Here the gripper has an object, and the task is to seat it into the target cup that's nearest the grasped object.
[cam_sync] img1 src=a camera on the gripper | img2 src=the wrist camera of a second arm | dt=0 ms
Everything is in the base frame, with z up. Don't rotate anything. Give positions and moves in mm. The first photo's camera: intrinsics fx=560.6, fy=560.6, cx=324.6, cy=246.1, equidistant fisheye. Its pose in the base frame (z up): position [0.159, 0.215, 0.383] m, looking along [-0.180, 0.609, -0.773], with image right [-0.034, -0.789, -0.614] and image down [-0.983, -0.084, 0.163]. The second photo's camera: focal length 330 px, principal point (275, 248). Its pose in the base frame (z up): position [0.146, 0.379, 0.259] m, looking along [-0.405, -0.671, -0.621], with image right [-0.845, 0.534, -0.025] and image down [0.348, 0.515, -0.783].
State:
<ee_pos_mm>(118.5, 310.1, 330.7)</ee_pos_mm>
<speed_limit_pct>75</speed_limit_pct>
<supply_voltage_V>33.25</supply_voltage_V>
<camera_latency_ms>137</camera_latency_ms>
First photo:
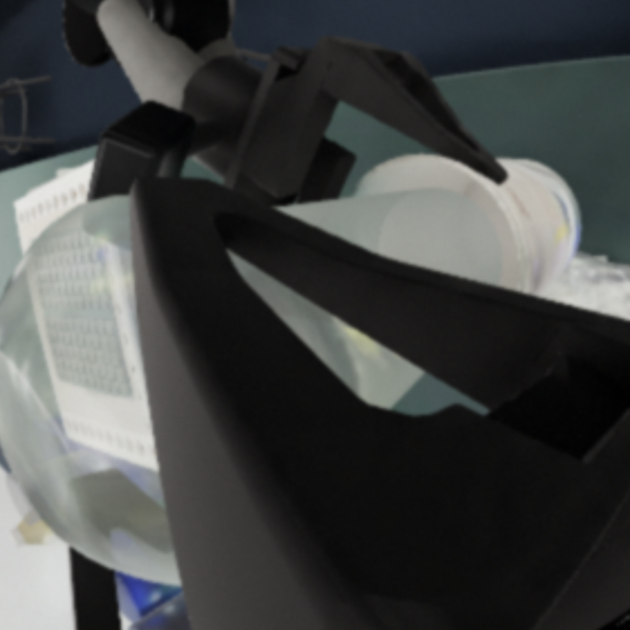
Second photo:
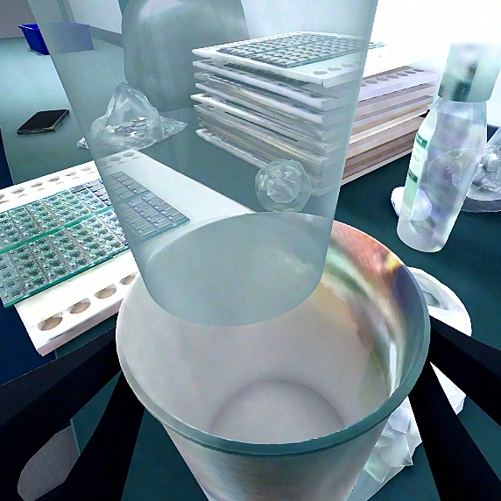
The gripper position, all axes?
(118.5, 310.1, 330.7)
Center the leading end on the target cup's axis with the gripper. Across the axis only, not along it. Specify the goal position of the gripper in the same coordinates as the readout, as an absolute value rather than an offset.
(112.8, 321.3, 330.7)
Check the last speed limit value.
75%
